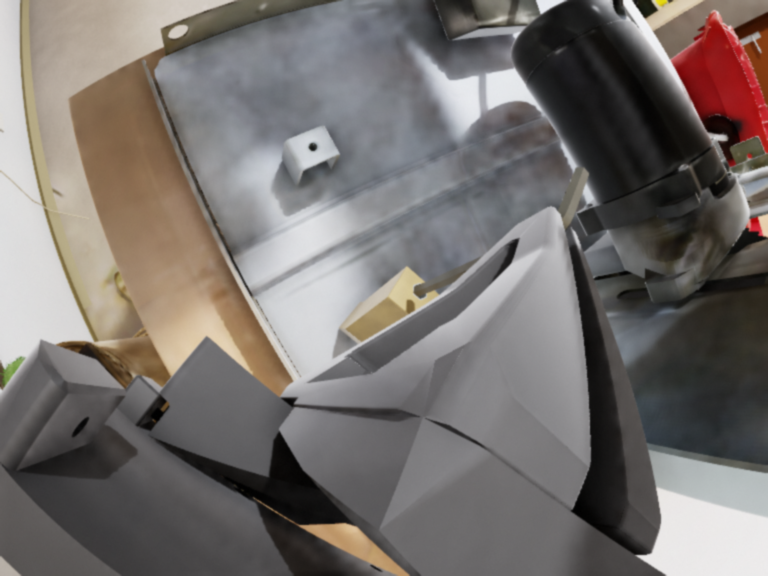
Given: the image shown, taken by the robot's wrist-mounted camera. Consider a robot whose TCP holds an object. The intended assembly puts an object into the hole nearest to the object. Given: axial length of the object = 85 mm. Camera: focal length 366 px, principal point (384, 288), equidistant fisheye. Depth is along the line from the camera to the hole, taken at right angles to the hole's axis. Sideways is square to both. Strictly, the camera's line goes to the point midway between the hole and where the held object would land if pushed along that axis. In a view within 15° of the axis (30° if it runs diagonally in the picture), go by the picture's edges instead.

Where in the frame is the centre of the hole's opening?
(420, 291)
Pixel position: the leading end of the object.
(418, 291)
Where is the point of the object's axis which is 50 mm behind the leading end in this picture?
(487, 260)
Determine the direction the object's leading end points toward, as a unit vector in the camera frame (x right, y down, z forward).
[-0.38, 0.21, 0.90]
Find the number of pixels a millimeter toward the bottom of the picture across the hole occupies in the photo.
2.1
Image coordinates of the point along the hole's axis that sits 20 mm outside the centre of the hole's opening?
(446, 273)
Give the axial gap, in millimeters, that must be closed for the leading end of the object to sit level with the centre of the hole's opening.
7.6 mm
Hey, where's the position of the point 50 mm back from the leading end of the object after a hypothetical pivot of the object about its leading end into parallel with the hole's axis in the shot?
(498, 234)
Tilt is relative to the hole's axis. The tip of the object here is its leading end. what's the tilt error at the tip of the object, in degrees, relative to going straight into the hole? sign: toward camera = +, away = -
-14°
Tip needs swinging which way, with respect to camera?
Toward the camera.
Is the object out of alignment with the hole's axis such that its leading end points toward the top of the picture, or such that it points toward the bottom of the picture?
up
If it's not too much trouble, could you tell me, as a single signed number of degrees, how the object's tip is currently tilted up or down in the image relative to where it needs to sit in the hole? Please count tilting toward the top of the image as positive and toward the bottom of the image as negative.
+6°
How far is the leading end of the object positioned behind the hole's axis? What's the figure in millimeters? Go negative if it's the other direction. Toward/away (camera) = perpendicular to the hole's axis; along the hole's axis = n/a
-8.2
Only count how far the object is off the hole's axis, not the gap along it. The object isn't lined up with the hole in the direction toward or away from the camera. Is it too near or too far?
Too near
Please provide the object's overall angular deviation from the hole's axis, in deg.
15°
